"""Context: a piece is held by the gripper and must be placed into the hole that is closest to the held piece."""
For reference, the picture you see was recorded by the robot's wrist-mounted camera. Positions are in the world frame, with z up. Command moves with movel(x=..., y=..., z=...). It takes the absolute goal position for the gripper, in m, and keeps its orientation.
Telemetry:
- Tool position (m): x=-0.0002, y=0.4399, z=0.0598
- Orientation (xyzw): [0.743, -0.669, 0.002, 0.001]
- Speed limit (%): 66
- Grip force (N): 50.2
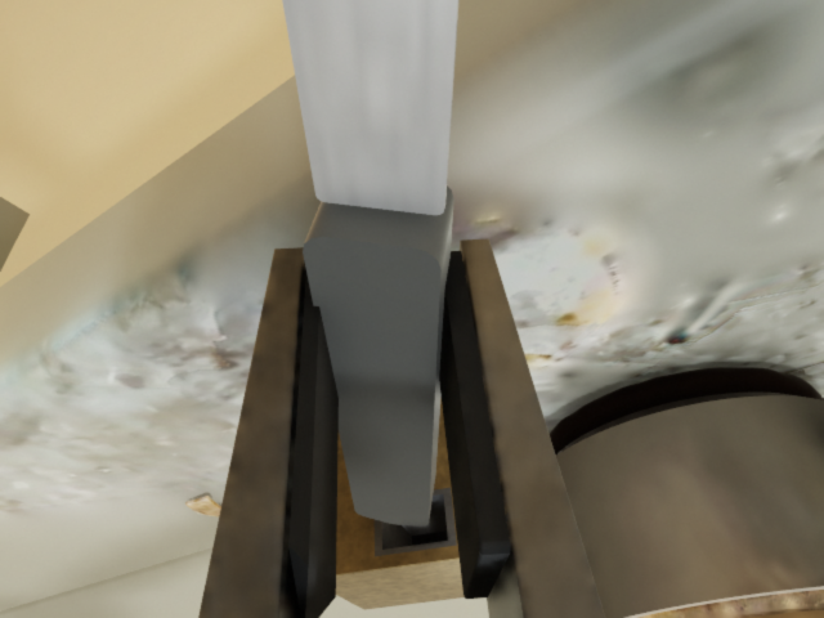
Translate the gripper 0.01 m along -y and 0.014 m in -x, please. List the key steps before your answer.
Now at x=-0.0002, y=0.4399, z=0.0598
Move by x=-0.0140, y=-0.0100, z=0.0000
x: -0.0002 - 0.0140 = -0.0142
y: 0.4399 - 0.0100 = 0.4299
z: 0.0598 + 0.0000 = 0.0598
Answer: movel(x=-0.0142, y=0.4299, z=0.0598)
